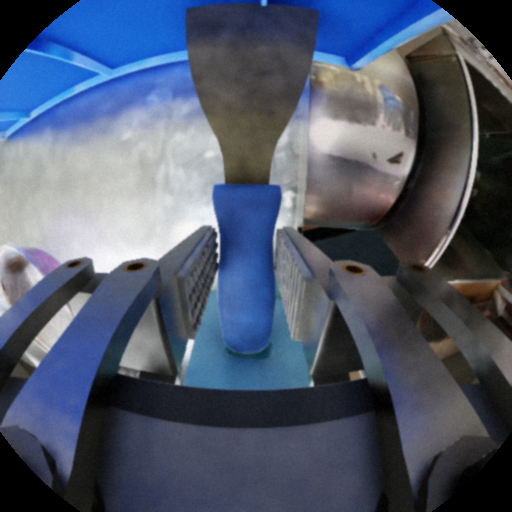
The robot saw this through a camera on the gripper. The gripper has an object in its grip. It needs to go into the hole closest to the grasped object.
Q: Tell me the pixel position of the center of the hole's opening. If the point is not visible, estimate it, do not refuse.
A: (249, 347)
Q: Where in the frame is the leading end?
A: (246, 349)
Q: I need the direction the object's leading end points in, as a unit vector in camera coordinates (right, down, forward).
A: [-0.02, 0.90, 0.44]
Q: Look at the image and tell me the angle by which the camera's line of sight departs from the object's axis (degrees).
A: 39.1 degrees
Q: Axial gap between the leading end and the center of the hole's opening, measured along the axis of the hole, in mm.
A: 1.6 mm
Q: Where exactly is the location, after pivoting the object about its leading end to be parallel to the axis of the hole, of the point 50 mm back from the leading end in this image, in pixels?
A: (259, 290)
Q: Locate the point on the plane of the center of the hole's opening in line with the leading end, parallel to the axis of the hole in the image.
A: (246, 350)
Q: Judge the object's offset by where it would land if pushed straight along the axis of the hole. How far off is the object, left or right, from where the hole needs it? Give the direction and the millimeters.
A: 1.5 mm left
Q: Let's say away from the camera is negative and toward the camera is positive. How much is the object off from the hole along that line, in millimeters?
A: +3.8 mm
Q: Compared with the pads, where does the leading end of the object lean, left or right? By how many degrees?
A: Right, 0.3 degrees
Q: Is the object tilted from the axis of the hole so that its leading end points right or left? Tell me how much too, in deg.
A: Right, 7.8 degrees
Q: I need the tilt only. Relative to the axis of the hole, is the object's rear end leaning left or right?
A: Left
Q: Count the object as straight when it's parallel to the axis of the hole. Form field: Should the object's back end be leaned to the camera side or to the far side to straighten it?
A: The back end should be leaned 1.6° to the far side.
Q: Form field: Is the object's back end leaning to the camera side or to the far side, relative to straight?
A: The back end leans 1.6° to the camera side.
